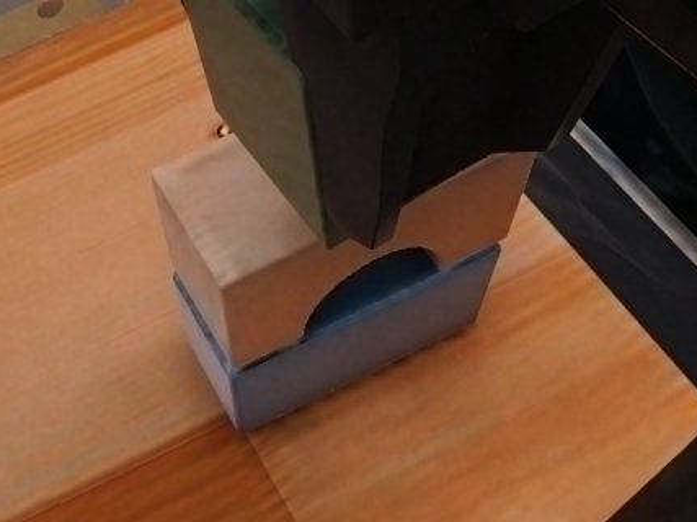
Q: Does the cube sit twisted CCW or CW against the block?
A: It sits twisted 2° CCW.

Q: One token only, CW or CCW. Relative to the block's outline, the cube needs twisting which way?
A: CW

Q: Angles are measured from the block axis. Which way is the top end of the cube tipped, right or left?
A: It's tipped left.

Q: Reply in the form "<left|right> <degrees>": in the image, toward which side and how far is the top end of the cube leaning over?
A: left 6

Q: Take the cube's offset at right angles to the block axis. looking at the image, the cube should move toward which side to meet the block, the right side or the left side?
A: the left side

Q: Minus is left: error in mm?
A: 15.0 mm

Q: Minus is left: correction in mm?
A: -15.0 mm

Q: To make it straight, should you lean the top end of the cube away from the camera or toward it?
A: away

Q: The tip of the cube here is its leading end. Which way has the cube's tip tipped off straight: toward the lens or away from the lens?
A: Away from the lens, by 2°.

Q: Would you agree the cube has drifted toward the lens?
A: Yes

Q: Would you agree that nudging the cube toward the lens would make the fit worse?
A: Yes

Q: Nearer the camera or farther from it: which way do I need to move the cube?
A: Farther from it.
